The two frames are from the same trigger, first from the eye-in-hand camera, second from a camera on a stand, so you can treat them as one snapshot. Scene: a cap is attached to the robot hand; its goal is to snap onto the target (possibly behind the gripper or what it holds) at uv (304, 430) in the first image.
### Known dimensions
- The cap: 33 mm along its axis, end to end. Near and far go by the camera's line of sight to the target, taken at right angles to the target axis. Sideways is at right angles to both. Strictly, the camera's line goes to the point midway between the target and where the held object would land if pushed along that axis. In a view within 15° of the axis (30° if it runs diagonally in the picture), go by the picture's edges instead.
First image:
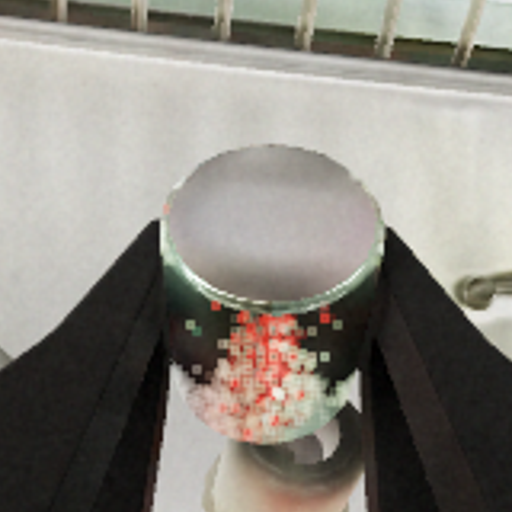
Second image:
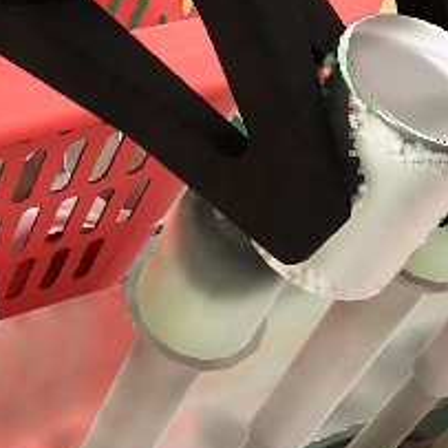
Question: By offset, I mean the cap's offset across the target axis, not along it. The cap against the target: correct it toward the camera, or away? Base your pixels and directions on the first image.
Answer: toward the camera
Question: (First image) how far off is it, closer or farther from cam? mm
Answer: farther, 6.3 mm
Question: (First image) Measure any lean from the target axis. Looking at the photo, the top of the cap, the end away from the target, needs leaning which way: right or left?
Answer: right
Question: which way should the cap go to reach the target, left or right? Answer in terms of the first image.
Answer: right
